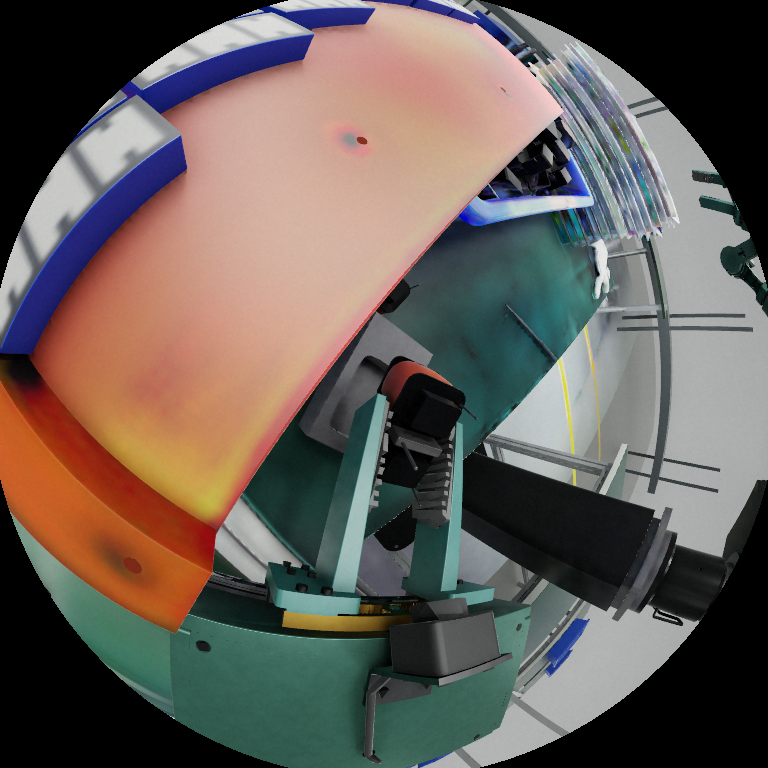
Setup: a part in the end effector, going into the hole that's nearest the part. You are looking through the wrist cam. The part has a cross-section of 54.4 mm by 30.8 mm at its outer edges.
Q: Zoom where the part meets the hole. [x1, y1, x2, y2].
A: [260, 270, 510, 520]
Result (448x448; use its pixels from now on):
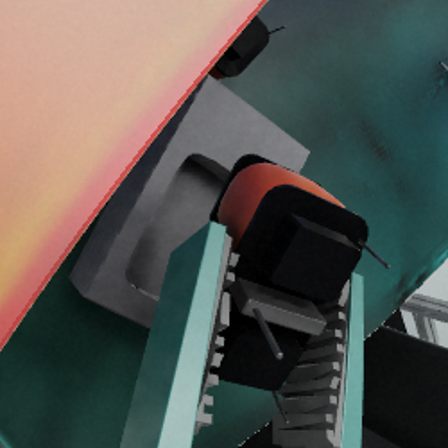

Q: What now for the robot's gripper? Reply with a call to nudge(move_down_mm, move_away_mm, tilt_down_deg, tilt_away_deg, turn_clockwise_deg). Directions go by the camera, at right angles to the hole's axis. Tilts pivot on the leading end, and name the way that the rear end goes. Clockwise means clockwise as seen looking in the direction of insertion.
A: nudge(0.1, 0.1, -19, 9, 10)

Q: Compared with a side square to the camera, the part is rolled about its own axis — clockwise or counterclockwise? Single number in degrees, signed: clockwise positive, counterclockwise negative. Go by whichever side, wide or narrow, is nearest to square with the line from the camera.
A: -34.7

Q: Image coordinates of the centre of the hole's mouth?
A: (189, 232)

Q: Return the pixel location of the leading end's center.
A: (245, 248)

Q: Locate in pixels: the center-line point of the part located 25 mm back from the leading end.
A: (271, 290)

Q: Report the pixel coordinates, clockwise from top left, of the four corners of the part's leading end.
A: (242, 147), (327, 187), (247, 331), (164, 307)

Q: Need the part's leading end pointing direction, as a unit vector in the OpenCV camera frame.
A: [-0.21, -0.34, 0.92]

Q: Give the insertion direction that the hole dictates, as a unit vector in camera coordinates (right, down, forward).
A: [-0.46, -0.06, 0.89]

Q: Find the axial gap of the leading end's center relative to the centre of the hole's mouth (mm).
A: 41.2

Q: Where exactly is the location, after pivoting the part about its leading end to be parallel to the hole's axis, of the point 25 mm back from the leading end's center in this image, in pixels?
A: (295, 262)

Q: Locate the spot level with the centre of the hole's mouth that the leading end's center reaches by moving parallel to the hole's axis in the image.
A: (189, 231)

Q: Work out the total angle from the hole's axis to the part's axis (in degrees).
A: 21.2
